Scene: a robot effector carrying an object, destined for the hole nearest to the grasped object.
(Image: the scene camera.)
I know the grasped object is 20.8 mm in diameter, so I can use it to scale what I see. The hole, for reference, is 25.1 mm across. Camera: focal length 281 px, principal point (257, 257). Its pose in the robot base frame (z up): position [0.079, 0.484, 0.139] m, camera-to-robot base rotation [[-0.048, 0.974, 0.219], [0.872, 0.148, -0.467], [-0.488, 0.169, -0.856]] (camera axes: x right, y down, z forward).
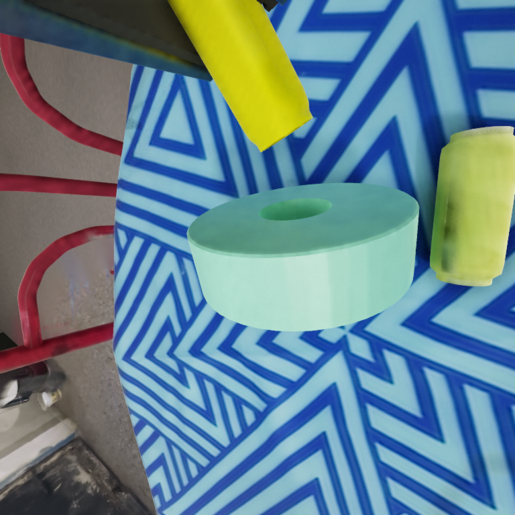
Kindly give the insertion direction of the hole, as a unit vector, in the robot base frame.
[0.96, 0.08, -0.28]
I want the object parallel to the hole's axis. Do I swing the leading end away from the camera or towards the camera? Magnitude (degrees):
4 deg away
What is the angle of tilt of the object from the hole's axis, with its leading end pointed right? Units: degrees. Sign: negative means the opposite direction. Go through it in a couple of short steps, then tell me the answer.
Leading end at (286, 135)
30 mm back along its center line: (232, 35)
If it were straight, that would be at (273, 11)
The difference has a component of 44.2 px left
At about 3.74 px/mm, that's 44.2 / 3.74 = 11.8 mm
Its back end leans asin(11.8 / 30) = 23° that way, so its leading end points right
So: 23
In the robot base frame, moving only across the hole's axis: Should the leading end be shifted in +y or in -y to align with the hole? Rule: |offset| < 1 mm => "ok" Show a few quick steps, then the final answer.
Move right ≈ 0.2 mm, along [-0.18, 0.91, -0.37]
Move away from the camera ≈ 1.9 mm, along [-0.23, -0.41, -0.88]
y: 0.2 × 0.91 + 1.9 × -0.41 = -0.6 mm
So: ok
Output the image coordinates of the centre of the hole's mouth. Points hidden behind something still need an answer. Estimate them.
(294, 208)
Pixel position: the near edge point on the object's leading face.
(285, 135)
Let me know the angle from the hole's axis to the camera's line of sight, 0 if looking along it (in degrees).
74
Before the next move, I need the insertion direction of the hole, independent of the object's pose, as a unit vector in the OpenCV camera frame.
[0.16, 0.90, 0.41]
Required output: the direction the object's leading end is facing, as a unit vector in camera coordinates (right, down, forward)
[0.53, 0.81, 0.26]
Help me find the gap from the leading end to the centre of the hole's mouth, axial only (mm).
23.5
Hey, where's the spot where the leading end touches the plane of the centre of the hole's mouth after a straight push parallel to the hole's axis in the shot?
(294, 209)
